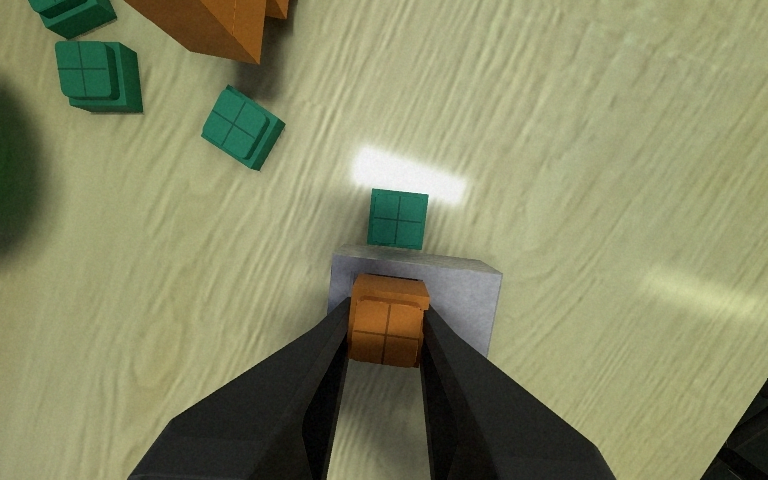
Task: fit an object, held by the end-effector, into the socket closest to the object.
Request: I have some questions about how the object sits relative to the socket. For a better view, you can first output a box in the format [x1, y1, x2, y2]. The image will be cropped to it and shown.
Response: [310, 200, 490, 380]
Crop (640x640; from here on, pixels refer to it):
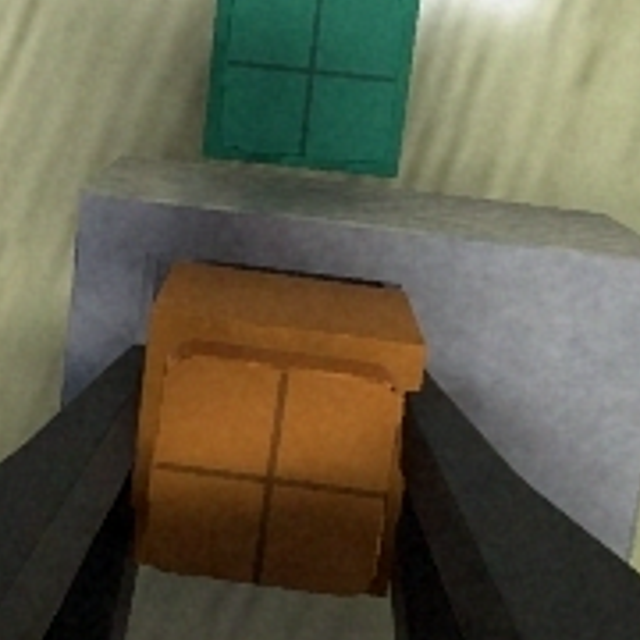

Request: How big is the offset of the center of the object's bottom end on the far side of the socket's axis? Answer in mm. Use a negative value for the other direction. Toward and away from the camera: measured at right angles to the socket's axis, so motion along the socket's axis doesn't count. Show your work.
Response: Leading end at (274, 385), socket at (258, 391)
Gap along the axis ≈ 1.7 mm
Pushed straight in, it lands at (274, 380)
Its miss has a component of 10.8 px towards the camera
Scale that way ≈ 6.81 px/mm
Offset = 10.8 / 6.81 = 1.6 mm
Final answer: -1.6

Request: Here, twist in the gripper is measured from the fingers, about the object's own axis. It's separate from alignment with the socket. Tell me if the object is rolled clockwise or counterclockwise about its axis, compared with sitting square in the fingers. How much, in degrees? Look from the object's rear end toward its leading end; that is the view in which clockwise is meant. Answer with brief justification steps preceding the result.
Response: Across its leading end, its midline runs from (160, 370) to (388, 401)
Square in the fingers, that would run from (160, 380) to (389, 391)
So it's rolled about 5° clockwise
Final answer: Clockwise, 5°

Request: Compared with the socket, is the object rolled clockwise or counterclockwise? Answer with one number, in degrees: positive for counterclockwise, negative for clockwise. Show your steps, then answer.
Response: Across its leading end, its midline runs from (160, 370) to (388, 401)
Matched to the socket, that would run from (160, 371) to (388, 400)
So it's rolled about 0°
Final answer: 0

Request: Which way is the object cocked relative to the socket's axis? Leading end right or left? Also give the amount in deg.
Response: Right, 1°
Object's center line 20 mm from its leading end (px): (271, 461)
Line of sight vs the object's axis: 25°
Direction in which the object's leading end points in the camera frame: [0.03, -0.16, 0.99]
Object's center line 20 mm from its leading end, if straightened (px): (272, 457)
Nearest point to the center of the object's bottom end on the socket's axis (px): (258, 396)
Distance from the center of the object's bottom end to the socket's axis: 2.7 mm
